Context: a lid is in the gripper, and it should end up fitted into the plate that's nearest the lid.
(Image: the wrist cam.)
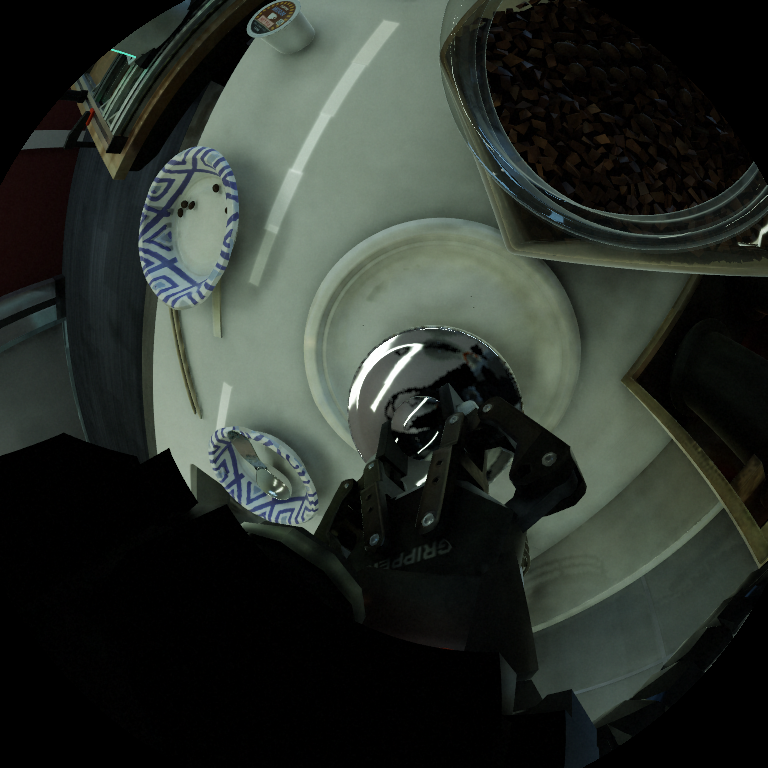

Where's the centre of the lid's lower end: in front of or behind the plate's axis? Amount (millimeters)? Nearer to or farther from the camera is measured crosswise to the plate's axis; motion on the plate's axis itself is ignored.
behind, 26 mm

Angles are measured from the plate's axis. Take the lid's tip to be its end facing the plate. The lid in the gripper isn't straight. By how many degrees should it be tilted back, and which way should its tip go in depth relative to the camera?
16°, tip toward the camera

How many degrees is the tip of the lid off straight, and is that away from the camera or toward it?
16°, away from the camera

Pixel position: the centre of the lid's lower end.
(434, 414)

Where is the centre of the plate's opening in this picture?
(441, 371)

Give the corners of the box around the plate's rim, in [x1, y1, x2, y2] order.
[317, 236, 568, 471]

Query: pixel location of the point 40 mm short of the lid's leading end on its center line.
(422, 430)

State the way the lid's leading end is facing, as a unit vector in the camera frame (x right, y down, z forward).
[0.34, -0.15, 0.93]

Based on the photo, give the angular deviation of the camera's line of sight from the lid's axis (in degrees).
18°

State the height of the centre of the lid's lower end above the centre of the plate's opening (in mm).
20 mm

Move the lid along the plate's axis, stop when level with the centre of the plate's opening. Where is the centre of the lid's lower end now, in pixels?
(435, 401)

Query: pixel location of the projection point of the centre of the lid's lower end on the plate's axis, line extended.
(440, 383)
